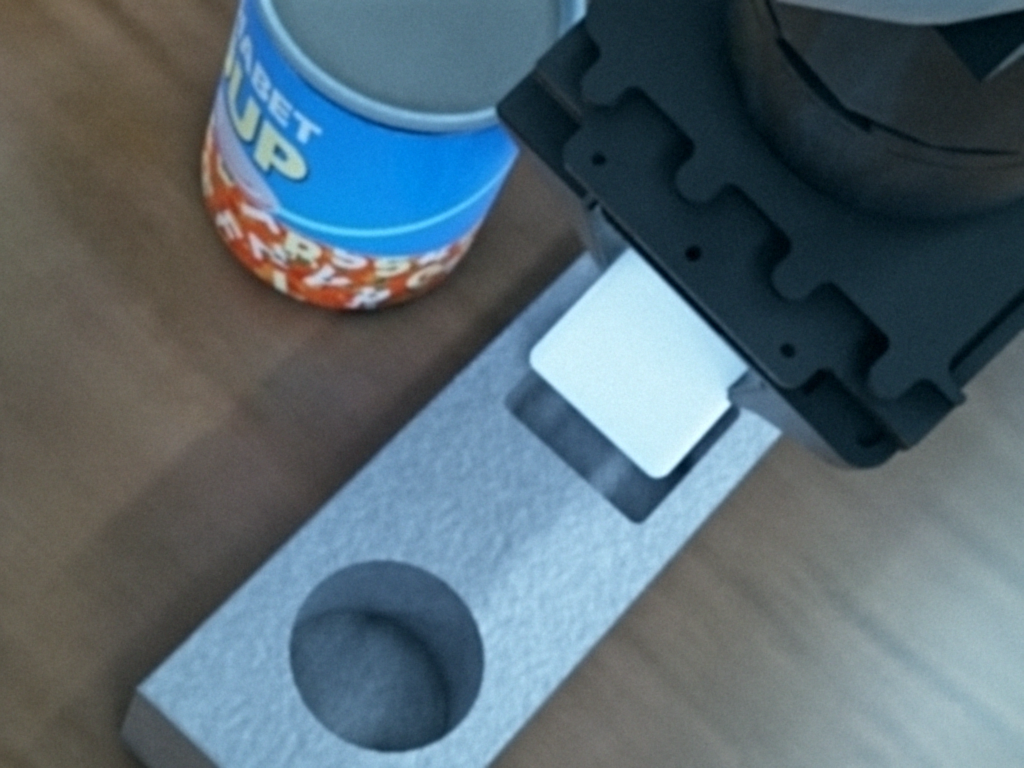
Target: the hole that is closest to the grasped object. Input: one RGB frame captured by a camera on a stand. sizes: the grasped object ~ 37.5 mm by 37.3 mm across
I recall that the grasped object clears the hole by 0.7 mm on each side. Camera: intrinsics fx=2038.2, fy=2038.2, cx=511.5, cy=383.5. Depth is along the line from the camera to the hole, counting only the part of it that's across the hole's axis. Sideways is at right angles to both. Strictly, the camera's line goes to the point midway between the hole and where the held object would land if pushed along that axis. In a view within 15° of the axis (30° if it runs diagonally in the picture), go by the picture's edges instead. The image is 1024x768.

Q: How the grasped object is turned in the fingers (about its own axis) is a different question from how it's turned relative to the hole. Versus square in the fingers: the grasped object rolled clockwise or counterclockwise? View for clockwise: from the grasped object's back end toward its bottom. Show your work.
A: Across its bottom, its midline runs from (579, 304) to (709, 424)
Square in the fingers, that would run from (583, 301) to (706, 427)
So it's rolled about 3° counterclockwise
Final answer: Counterclockwise
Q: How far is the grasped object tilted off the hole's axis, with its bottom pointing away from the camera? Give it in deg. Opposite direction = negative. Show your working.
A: If it were straight, the grasped object would be seen about 32° from end-on
It's seen about 27° from end-on
Its back end leans 32 - 27 = 5° closer to the camera, so its bottom points farther from the camera
Final answer: +5
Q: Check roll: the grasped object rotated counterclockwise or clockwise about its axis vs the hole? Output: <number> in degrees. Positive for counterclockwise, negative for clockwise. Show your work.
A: Across its bottom, its midline runs from (579, 304) to (709, 424)
Matched to the hole, that would run from (580, 304) to (709, 424)
So it's rolled about 0°
Final answer: 0
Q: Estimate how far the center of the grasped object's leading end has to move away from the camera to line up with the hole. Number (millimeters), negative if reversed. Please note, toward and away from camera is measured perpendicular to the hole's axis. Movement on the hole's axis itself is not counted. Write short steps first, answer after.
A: Bottom at (644, 364), hole at (624, 406)
Gap along the axis ≈ 3.2 mm
Pushed straight in, it lands at (639, 370)
Its miss has a component of 38.2 px farther from the camera
Scale that way ≈ 4.07 px/mm
Offset = 38.2 / 4.07 = 9.4 mm
Final answer: -9.4
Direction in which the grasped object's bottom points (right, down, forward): [-0.23, 0.34, 0.91]
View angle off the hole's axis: 30°
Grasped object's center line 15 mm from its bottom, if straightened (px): (668, 333)
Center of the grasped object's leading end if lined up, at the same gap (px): (629, 400)
